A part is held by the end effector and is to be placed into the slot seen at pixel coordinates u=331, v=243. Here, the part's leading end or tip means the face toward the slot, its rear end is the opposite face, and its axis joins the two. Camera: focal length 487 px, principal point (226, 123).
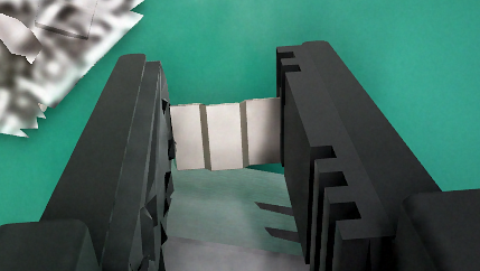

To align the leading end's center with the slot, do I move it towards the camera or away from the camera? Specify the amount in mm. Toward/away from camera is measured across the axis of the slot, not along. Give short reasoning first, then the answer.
Leading end at (231, 164), slot at (331, 243)
Gap along the axis ≈ 7.1 mm
Pushed straight in, it lands at (223, 210)
Its miss has a component of 7.3 px away from the camera
Scale that way ≈ 2.2 px/mm
Offset = 7.3 / 2.2 = 3.3 mm
Answer: 3.3 mm towards

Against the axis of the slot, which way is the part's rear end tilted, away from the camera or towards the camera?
towards
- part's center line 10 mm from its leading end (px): (227, 101)
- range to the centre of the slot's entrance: 7.1 cm
